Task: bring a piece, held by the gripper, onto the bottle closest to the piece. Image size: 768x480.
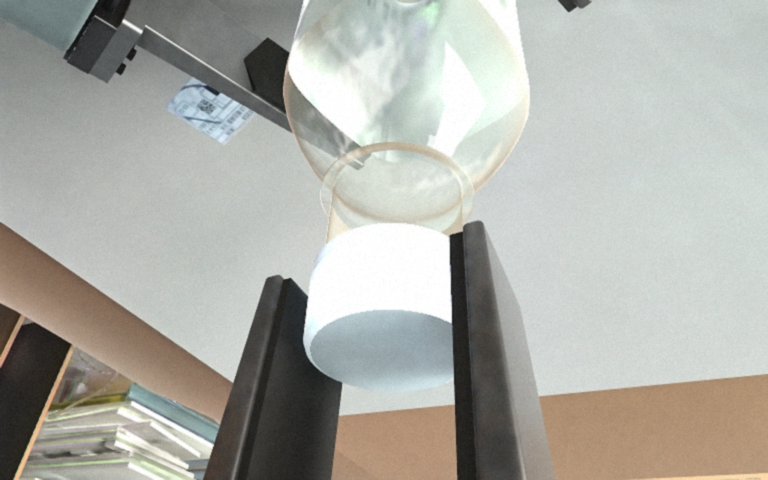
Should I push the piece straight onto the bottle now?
No. Tilt the piece's tail end 3 degrees away from the camera, pivoting on its leading end. Then guide it straight on.

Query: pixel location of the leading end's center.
(393, 276)

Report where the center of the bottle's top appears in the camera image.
(393, 264)

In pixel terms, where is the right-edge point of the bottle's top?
(463, 268)

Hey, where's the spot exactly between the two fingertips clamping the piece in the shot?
(393, 294)

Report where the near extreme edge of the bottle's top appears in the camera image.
(395, 220)

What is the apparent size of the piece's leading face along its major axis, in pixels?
161

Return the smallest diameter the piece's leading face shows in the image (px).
98

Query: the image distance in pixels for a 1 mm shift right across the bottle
4.2

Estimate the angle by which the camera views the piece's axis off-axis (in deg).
53

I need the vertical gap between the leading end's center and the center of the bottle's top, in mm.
3.5

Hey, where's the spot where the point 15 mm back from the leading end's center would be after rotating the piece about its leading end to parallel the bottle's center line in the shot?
(389, 334)

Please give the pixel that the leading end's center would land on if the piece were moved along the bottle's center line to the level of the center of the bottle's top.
(393, 264)

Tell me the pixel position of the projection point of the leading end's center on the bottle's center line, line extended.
(392, 276)

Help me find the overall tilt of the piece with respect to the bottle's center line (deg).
4
